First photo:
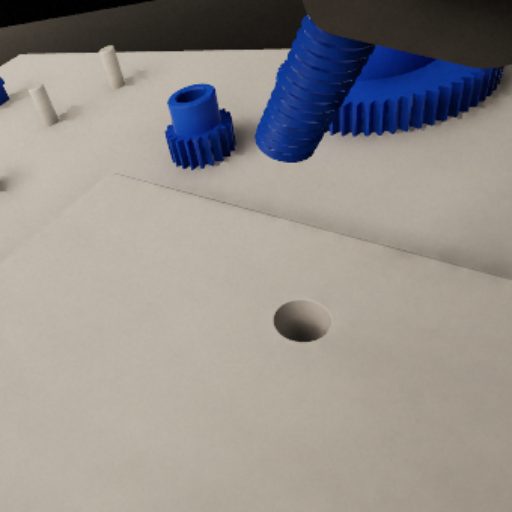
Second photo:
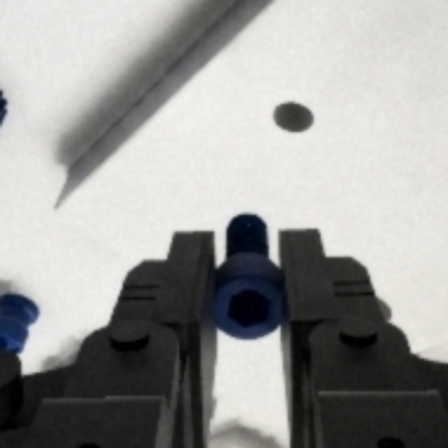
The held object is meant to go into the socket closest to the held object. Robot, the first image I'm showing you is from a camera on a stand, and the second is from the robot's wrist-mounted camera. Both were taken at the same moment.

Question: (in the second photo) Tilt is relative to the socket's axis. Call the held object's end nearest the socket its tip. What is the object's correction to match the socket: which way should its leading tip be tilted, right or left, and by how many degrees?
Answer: Right, 7 degrees

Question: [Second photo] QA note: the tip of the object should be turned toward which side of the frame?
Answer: Right

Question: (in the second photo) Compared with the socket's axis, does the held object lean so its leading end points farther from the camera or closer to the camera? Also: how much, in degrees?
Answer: 26° farther

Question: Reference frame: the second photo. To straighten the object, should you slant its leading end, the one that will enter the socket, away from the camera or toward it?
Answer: toward

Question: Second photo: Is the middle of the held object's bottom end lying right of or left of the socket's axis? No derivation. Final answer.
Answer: left

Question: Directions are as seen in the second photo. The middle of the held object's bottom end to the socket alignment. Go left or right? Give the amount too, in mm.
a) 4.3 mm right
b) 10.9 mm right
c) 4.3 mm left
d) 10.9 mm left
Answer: a
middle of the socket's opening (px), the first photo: [301, 319]
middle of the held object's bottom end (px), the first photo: [283, 142]
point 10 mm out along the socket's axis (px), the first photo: [298, 280]
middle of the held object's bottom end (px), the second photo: [246, 230]
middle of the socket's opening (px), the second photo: [292, 117]
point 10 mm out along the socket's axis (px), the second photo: [286, 150]
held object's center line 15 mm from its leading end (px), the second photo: [247, 269]
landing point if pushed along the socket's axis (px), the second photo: [273, 115]
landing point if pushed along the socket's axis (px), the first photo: [298, 300]
